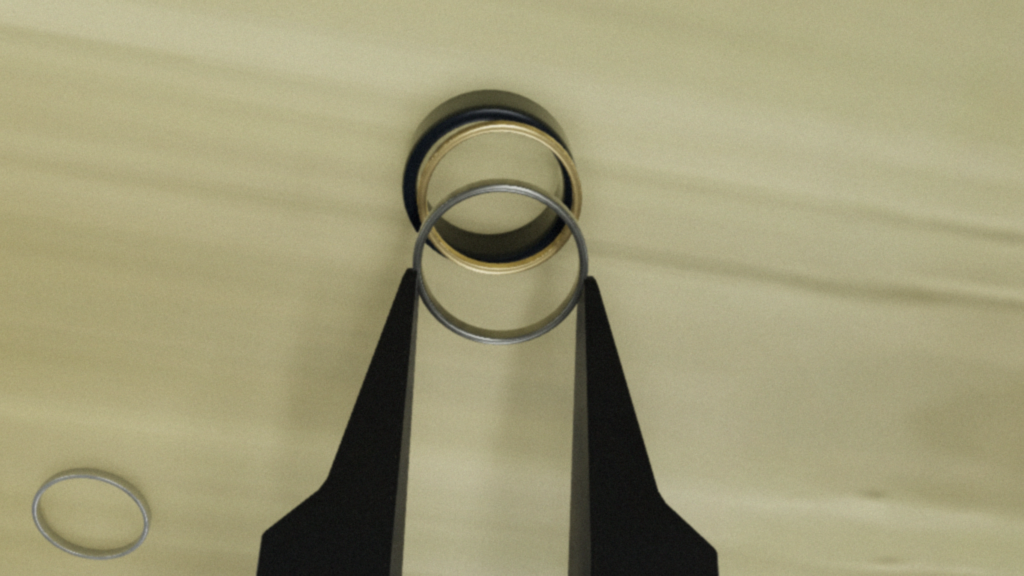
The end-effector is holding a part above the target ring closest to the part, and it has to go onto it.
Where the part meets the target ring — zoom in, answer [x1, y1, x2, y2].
[340, 0, 730, 390]
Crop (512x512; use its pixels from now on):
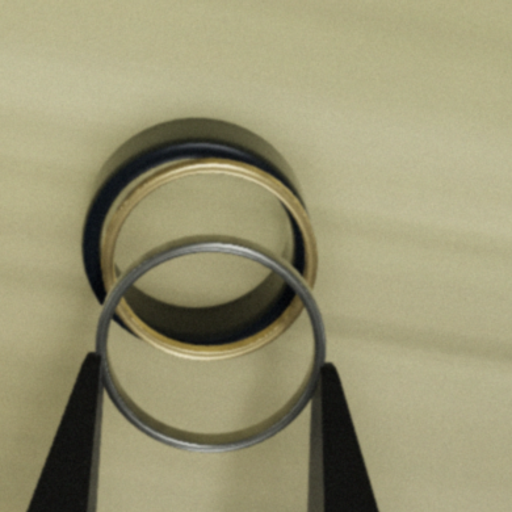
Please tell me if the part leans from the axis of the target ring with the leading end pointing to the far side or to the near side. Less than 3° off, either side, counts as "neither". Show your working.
Leading end at (210, 341)
10 mm back along its center line: (210, 387)
If it were straight, that would be at (213, 395)
The difference has a component of 8.1 px to the near side
At about 10.17 px/mm, that's 8.1 / 10.17 = 0.8 mm
Its back end leans asin(0.8 / 10) = 5° that way, so its leading end points to the far side
So: far side
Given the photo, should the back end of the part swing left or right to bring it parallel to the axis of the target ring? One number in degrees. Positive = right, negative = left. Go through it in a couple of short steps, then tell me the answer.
Leading end at (210, 341)
10 mm back along its center line: (210, 387)
If it were straight, that would be at (213, 395)
The difference has a component of 2.4 px left
At about 11.74 px/mm, that's 2.4 / 11.74 = 0.2 mm
Its back end leans asin(0.2 / 10) = 1° that way, so its leading end points right
So: 1
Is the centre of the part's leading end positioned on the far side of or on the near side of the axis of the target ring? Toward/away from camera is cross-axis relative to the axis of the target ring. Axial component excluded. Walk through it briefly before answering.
Leading end at (210, 341), target ring at (210, 266)
Gap along the axis ≈ 10.5 mm
Pushed straight on, it lands at (208, 292)
Its miss has a component of 25.5 px to the far side
Scale that way ≈ 9.2 px/mm
Offset = 25.5 / 9.2 = 2.8 mm
So: far side
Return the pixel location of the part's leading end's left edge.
(97, 346)
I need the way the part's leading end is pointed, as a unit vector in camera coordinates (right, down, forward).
[-0.01, -0.42, 0.91]
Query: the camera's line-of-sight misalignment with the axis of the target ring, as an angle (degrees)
24°
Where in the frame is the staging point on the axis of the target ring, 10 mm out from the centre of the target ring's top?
(212, 311)
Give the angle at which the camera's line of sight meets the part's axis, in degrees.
23°
